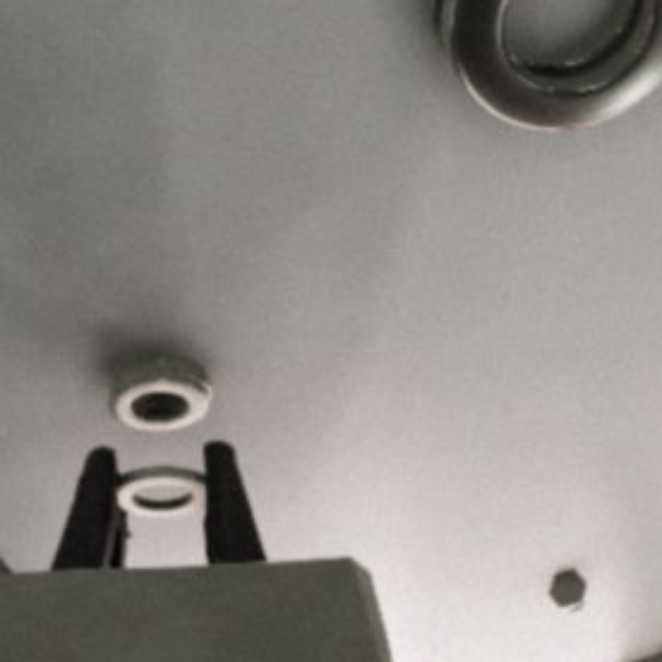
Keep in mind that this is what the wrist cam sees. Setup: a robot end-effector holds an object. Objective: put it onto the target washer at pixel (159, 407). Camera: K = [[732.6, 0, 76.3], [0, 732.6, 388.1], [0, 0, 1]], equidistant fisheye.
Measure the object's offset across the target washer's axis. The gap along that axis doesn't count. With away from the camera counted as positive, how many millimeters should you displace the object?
-4.4 mm
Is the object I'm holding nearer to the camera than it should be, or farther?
It's farther than it should be.
